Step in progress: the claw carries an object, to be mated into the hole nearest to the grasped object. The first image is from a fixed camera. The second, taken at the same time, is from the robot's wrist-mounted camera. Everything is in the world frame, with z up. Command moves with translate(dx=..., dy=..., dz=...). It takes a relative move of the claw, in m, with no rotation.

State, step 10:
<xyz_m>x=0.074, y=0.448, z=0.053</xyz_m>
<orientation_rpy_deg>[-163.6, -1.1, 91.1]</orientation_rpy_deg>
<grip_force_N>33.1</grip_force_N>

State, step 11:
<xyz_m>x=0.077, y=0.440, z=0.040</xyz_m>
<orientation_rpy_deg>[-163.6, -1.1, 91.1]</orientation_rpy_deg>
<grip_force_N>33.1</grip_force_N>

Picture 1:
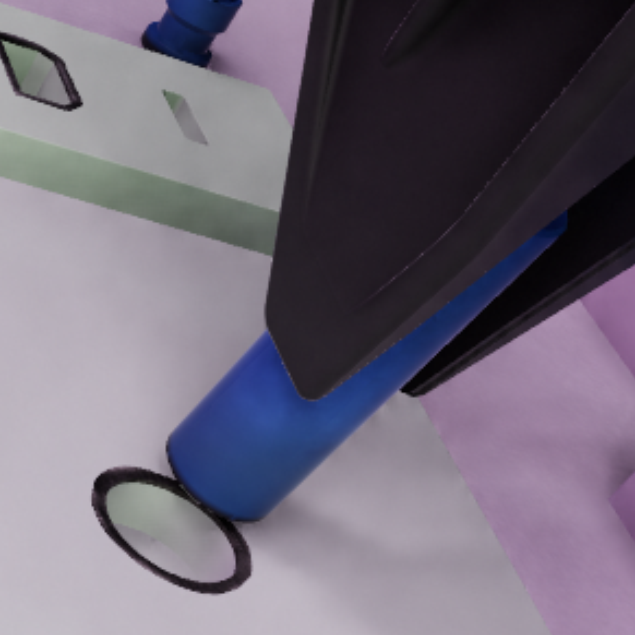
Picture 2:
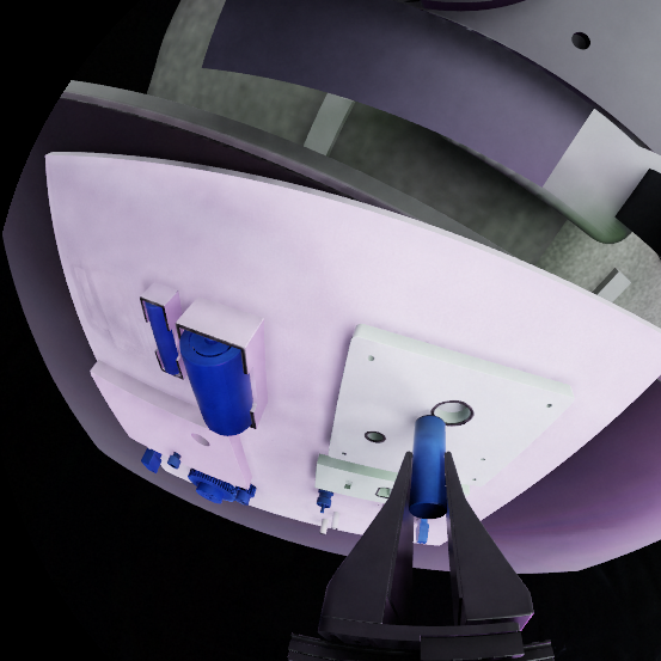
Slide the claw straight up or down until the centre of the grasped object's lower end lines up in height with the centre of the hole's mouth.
translate(dx=0.000, dy=0.000, dz=-0.002)
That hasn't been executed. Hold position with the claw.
translate(dx=0.000, dy=0.000, dz=0.000)
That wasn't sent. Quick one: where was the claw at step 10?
x=0.074, y=0.448, z=0.053
